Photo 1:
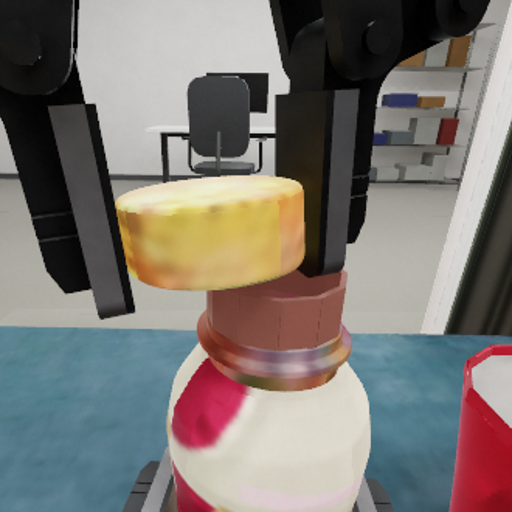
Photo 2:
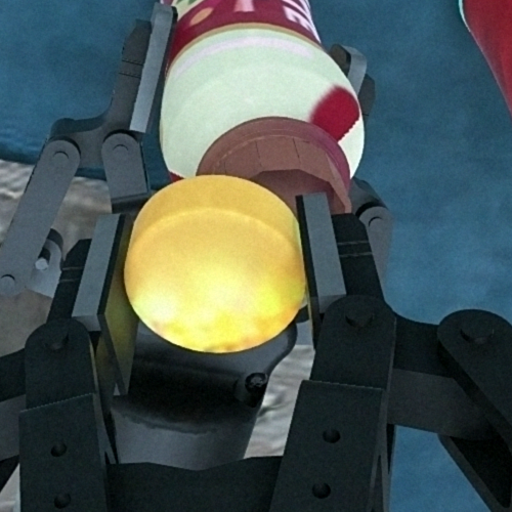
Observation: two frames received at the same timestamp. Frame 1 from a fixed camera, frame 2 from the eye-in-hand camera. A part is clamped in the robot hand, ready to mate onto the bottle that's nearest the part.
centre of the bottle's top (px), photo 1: x=277, y=269
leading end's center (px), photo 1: x=217, y=260
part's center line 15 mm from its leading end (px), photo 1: x=211, y=193
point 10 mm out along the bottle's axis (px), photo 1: x=279, y=228
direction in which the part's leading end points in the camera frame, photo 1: [0.07, 0.92, 0.40]
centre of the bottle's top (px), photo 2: x=280, y=225
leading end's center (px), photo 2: x=217, y=242
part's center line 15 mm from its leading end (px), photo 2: x=215, y=283
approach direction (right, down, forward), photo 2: [0.02, -0.53, 0.85]
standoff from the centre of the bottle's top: 3.7 mm
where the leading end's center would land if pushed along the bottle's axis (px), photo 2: x=216, y=232
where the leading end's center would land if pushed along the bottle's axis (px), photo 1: x=217, y=276
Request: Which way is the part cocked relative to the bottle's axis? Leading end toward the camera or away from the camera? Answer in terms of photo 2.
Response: away
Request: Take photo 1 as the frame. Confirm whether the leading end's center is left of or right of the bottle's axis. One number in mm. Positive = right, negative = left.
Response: -13.9
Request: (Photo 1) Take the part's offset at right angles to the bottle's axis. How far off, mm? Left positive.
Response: 13.9 mm
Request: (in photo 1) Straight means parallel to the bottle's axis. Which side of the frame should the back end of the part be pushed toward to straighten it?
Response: Right
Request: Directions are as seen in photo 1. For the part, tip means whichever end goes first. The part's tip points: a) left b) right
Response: b
